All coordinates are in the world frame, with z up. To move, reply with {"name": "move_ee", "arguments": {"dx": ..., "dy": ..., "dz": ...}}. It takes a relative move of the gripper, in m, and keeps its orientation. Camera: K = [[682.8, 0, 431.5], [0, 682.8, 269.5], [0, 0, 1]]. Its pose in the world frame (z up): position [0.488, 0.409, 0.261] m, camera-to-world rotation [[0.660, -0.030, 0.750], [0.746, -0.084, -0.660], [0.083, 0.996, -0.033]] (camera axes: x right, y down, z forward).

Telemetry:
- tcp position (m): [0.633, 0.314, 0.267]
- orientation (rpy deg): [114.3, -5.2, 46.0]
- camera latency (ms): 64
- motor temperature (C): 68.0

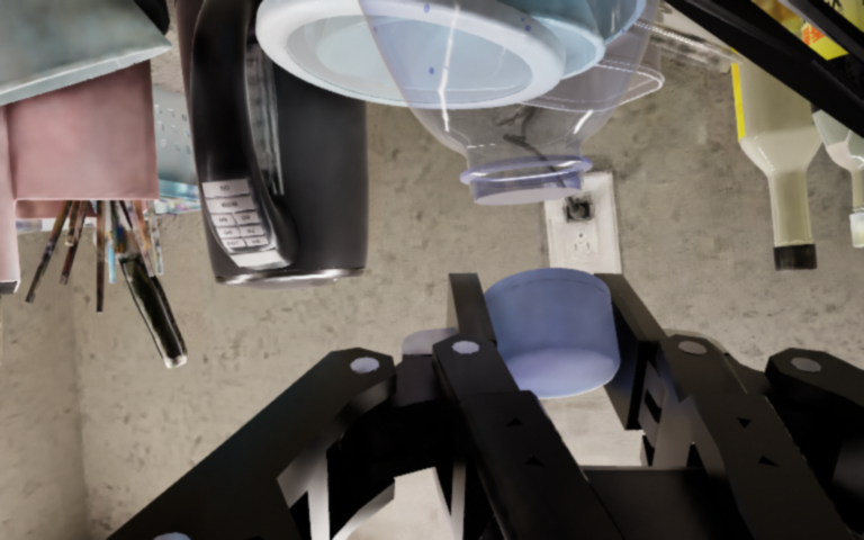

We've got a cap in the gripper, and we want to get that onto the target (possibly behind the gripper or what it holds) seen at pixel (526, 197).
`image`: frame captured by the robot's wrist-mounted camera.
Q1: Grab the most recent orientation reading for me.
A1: [114.3, -5.2, 46.0]

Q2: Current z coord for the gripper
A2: 0.267
